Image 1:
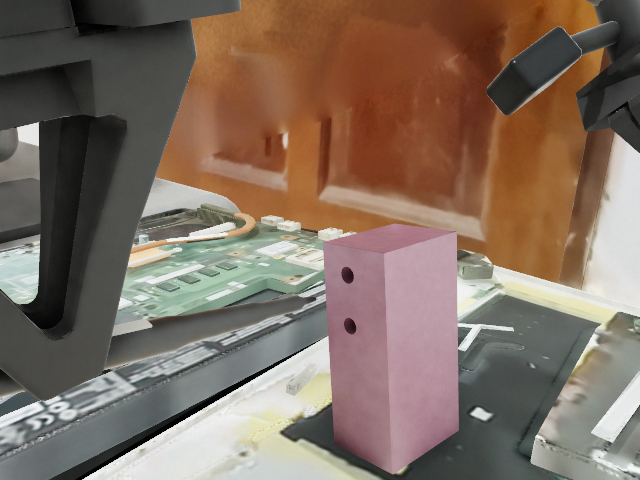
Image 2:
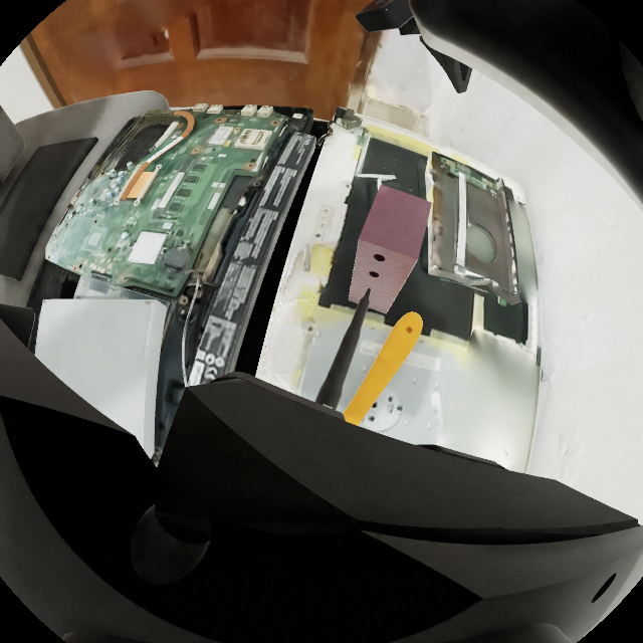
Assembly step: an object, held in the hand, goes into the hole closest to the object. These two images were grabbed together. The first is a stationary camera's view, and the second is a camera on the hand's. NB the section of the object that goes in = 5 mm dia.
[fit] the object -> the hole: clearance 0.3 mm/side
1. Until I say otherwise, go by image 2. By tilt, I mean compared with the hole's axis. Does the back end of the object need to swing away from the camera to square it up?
Yes

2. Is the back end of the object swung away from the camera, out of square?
No

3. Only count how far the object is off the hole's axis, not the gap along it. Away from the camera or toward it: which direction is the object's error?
Away from the camera.
